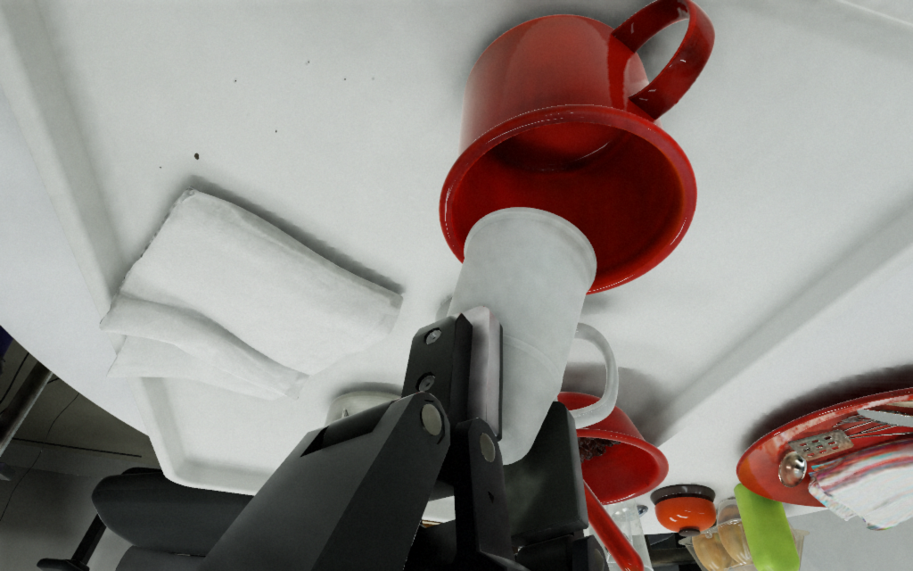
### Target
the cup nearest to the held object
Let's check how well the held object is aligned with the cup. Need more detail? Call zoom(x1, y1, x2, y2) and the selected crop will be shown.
zoom(290, 0, 820, 530)
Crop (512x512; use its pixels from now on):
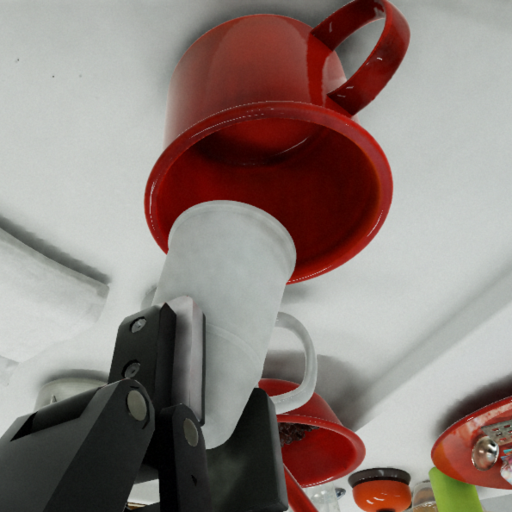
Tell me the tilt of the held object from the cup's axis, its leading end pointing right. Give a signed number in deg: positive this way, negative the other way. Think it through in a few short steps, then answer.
Leading end at (231, 250)
30 mm back along its center line: (212, 314)
If it were straight, that would be at (234, 319)
The difference has a component of 20.9 px left
At about 3.14 px/mm, that's 20.9 / 3.14 = 6.7 mm
Its back end leans asin(6.7 / 30) = 13° that way, so its leading end points right
So: 13
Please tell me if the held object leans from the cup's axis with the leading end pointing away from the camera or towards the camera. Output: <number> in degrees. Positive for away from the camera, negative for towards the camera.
4
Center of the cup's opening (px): (264, 214)
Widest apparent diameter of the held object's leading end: 129 px
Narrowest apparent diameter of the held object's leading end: 91 px
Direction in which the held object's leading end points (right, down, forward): [0.29, -0.71, 0.64]
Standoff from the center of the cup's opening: 18.6 mm
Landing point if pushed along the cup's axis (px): (229, 214)
